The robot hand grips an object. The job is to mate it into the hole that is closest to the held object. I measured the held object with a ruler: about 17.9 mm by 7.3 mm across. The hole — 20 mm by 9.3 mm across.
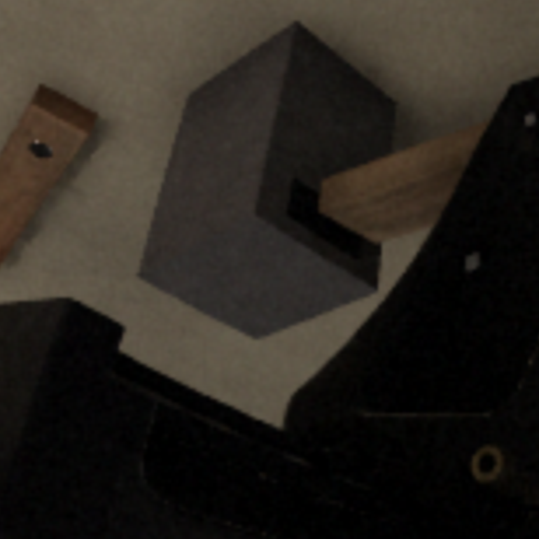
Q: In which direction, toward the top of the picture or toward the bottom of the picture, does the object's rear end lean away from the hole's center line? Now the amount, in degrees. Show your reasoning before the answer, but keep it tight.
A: Leading end at [349, 212]
20 mm back along its center line: [427, 186]
If it were straight, that would be at [422, 177]
The difference has a component of 10.2 px toward the bottom of the picture
At about 5.23 px/mm, that's 10.2 / 5.23 = 2.0 mm
Its rear end leans asin(2.0 / 20) = 6° that way, so its leading end points toward the top of the picture
=> 6° down

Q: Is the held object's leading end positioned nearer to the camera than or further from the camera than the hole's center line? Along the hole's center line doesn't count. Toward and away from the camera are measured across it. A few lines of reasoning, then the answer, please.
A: Leading end at [349, 212], hole at [326, 219]
Gap along the axis ≈ 1.8 mm
Pushed straight in, it lands at [343, 215]
Its miss has a component of 16.6 px further from the camera
Scale that way ≈ 3.12 px/mm
Offset = 16.6 / 3.12 = 5.3 mm
=> Further

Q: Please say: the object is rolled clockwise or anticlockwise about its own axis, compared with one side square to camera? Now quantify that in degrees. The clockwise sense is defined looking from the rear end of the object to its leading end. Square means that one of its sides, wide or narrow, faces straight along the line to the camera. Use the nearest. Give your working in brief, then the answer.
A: Across its leading end, its midline runs from [348, 228] to [350, 197]
Square to the camera, that would run from [354, 229] to [343, 195]
So it's rolled about 34° clockwise
=> 34° clockwise

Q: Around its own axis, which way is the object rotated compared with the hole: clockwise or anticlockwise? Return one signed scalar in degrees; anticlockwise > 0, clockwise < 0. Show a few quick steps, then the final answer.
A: Across its leading end, its midline runs from [348, 228] to [350, 197]
Matched to the hole, that would run from [346, 227] to [351, 198]
So it's rolled about 7° anticlockwise
=> 7
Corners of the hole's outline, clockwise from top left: [293, 176], [362, 223], [358, 261], [286, 215]
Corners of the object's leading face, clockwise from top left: [321, 179], [377, 213], [376, 244], [318, 212]
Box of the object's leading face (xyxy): [318, 179, 377, 244]
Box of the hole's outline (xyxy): [286, 176, 362, 261]
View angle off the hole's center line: 50°
